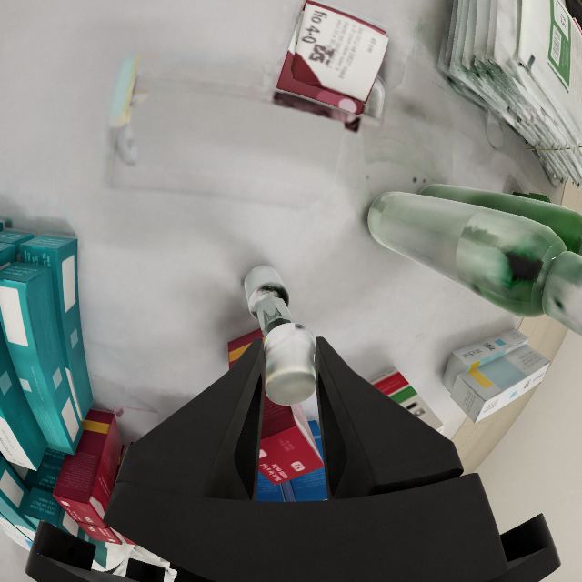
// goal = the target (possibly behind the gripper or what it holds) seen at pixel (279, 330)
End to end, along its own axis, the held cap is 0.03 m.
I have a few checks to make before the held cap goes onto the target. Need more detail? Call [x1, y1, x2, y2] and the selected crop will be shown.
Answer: [220, 270, 360, 410]
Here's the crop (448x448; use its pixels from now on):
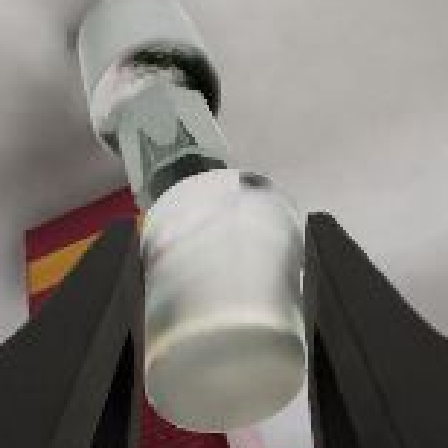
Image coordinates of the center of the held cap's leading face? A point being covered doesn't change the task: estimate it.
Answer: (219, 232)
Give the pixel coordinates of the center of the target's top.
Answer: (191, 194)
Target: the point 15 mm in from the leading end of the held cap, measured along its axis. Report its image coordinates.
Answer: (222, 300)
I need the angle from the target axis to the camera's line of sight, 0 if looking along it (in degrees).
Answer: 32
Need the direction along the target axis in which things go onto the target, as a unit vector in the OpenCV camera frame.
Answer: [-0.22, -0.37, 0.90]
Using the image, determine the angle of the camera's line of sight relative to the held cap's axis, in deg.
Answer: 34
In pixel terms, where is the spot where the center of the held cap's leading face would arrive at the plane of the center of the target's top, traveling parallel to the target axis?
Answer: (195, 173)
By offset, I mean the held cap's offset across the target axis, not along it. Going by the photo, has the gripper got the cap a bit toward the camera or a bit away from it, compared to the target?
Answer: A bit toward the camera, 3 mm.
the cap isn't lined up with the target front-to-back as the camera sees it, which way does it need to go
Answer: back, away from the camera
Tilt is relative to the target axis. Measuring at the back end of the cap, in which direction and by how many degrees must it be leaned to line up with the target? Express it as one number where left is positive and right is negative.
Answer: -11°
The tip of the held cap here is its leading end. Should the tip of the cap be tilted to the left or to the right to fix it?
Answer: The tip should be tilted to the left.
